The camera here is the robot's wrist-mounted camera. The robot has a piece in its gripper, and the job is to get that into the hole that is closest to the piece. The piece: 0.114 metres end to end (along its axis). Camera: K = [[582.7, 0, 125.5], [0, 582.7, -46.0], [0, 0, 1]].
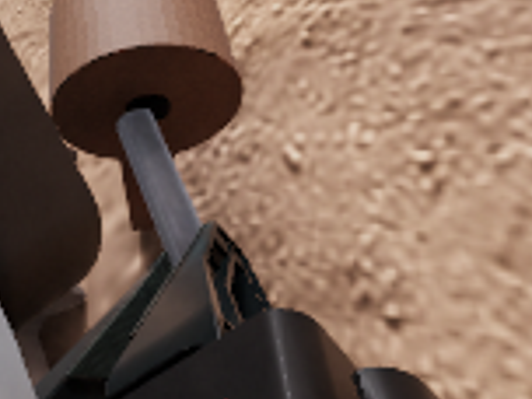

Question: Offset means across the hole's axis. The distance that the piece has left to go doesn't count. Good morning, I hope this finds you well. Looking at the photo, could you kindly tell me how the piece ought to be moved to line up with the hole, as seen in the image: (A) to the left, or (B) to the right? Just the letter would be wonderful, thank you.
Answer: B

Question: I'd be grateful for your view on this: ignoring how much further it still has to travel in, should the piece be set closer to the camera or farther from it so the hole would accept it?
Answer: farther

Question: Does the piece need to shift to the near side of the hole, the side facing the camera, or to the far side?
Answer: far

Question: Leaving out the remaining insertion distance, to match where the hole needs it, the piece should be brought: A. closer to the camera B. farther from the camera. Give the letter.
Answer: B

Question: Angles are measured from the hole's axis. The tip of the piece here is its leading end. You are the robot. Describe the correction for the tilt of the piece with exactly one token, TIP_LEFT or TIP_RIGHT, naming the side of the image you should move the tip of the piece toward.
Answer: TIP_RIGHT
